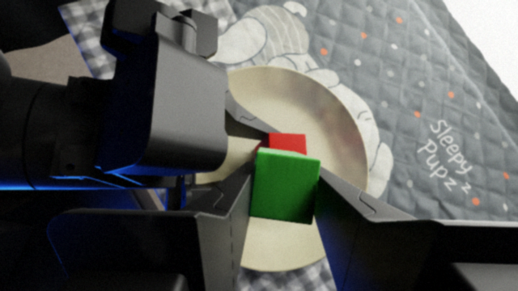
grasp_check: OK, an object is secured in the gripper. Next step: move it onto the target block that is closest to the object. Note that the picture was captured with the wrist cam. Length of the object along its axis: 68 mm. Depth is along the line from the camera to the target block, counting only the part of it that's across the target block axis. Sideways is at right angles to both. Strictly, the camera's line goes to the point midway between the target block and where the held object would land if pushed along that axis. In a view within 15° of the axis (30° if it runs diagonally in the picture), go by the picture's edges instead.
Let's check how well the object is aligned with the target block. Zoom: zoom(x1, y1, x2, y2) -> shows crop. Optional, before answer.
zoom(200, 100, 380, 280)
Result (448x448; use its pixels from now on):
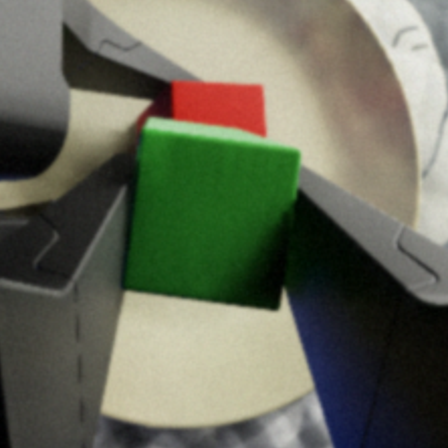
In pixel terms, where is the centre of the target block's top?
(220, 130)
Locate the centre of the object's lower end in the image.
(187, 169)
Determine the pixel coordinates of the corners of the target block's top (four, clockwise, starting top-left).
(170, 79), (265, 83), (271, 181), (173, 181)
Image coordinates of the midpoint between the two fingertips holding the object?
(195, 178)
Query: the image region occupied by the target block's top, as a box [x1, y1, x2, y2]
[170, 79, 271, 181]
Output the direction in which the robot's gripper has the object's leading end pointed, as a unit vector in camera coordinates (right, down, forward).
[0.02, -0.02, 1.00]
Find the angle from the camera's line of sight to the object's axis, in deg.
8°
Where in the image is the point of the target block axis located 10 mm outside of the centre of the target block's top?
(231, 124)
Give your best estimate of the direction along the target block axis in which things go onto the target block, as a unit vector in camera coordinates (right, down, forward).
[-0.20, 0.21, 0.96]
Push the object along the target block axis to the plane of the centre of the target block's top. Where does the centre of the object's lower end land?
(182, 172)
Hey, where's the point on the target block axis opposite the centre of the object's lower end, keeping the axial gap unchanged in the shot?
(227, 126)
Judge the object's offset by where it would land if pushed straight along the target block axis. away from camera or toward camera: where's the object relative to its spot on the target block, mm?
toward camera, 18 mm
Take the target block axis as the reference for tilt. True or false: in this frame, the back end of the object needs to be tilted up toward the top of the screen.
True
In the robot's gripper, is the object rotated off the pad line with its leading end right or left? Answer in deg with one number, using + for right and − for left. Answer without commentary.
0
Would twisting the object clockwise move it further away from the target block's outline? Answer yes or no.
Yes
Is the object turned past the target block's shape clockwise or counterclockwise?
clockwise
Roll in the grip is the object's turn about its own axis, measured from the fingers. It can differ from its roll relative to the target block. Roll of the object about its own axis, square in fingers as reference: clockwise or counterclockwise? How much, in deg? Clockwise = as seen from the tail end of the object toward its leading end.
Clockwise, 6°
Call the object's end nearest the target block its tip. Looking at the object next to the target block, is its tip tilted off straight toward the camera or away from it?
Its tip is tilted off away from the camera.
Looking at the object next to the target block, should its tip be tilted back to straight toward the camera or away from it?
Its tip should be tilted back toward the camera.
